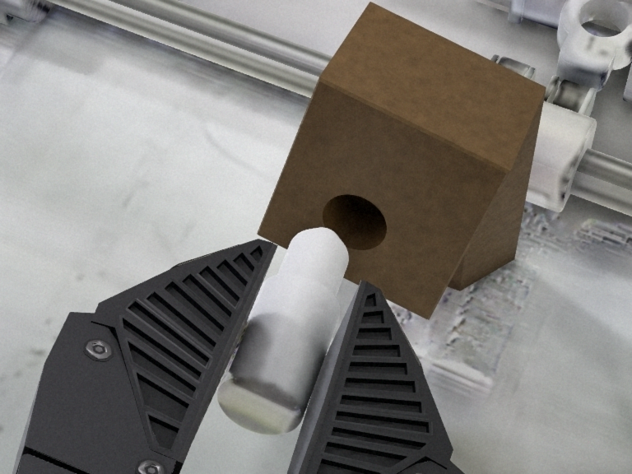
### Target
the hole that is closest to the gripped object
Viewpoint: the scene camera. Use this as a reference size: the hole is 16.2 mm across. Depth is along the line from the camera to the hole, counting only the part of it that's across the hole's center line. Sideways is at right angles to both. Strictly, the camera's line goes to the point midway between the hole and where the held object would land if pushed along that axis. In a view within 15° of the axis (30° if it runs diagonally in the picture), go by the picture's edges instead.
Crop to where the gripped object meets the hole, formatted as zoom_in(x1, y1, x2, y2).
zoom_in(130, 50, 470, 390)
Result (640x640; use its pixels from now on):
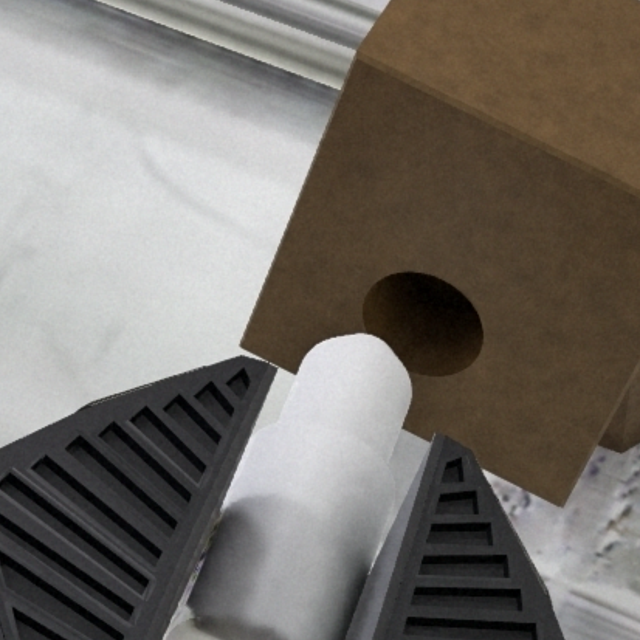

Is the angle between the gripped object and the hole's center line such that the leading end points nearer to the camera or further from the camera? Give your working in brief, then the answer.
If it were straight, the gripped object would be seen about 42° from end-on
It's seen about 47° from end-on
Its tail end leans 47 - 42 = 5° further from the camera, so its leading end points nearer to the camera
Final answer: nearer

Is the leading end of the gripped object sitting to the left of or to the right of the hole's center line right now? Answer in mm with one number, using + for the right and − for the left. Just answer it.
-4.2

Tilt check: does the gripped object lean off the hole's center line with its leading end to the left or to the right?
left

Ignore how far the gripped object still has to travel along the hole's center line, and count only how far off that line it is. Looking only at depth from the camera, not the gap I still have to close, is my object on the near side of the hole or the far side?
It's on the near side.
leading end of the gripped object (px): (368, 351)
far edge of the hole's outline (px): (398, 366)
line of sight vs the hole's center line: 41 degrees
